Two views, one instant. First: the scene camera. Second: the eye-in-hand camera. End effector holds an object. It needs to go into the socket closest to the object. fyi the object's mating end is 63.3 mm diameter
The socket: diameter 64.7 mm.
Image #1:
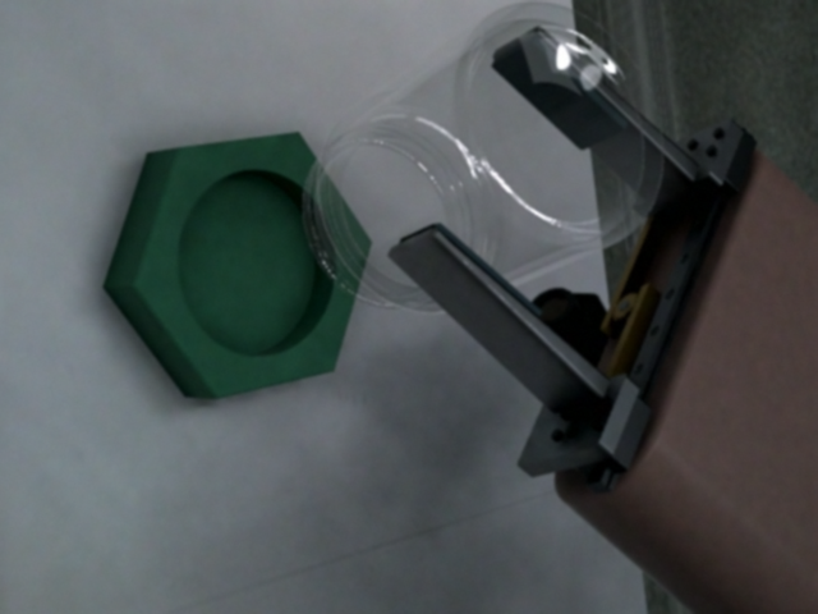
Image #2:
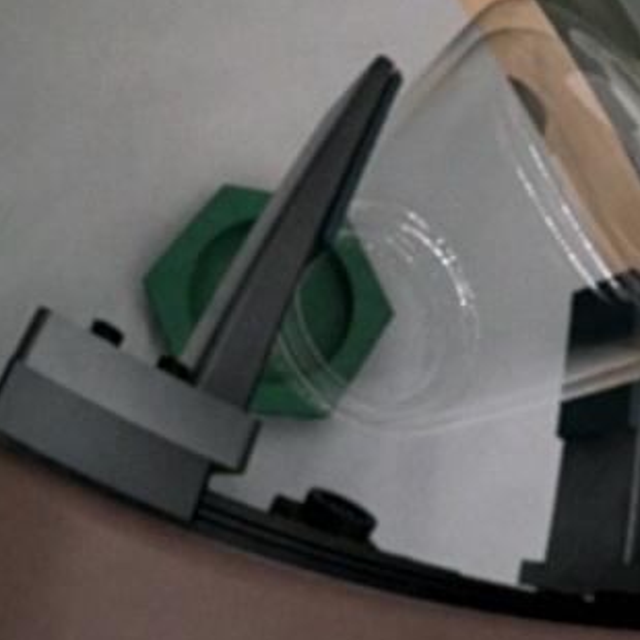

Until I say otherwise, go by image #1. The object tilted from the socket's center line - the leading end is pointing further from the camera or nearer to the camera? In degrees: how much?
further, 2°
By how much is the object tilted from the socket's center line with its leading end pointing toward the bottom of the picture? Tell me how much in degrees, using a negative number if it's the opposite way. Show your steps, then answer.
Leading end at [380, 222]
50 mm back along its center line: [465, 176]
If it were straight, that would be at [476, 215]
The difference has a component of 39.8 px toward the top of the picture
At about 3.22 px/mm, that's 39.8 / 3.22 = 12.4 mm
Its rear end leans asin(12.4 / 50) = 14° that way, so its leading end points toward the bottom of the picture
=> +14
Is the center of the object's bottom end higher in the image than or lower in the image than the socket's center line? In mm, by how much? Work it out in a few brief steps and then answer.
Leading end at [380, 222], socket at [259, 263]
Gap along the axis ≈ 40.6 mm
Pushed straight in, it lands at [311, 228]
Its miss has a component of 31.1 px toward the top of the picture
Scale that way ≈ 2.86 px/mm
Offset = 31.1 / 2.86 = 10.9 mm
=> higher, 10.9 mm
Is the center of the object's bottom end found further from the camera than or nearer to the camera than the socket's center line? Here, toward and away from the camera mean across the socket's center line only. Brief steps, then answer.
Image #1: leading end at [380, 222], socket at [259, 263]
Image #2: leading end at [352, 325], socket at [272, 297]
Let g be the gap along the axis, d the offset away from image #1's camera, and s the offset downward in image #1
s ≈ -10.9 mm
In image #1 it looks 40.9 mm out along the axis: 0.54 g + 0.84 d + 0.01 s = 40.9
In image #2 it looks 7.0 mm out along the axis: 0.29 g - 0.58 d - 0.76 s = 7.0
Solving: g = 40.8 mm, d = 22.6 mm
=> further
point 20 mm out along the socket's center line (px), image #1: [291, 261]
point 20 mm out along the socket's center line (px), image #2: [282, 283]
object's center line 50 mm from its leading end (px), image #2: [458, 262]
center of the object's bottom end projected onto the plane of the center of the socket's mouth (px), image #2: [319, 345]
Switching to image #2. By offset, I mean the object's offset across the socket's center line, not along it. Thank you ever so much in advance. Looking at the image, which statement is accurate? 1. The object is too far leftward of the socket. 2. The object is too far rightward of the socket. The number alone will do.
2
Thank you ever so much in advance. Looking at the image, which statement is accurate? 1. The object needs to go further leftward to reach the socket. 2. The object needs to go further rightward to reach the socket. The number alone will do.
1
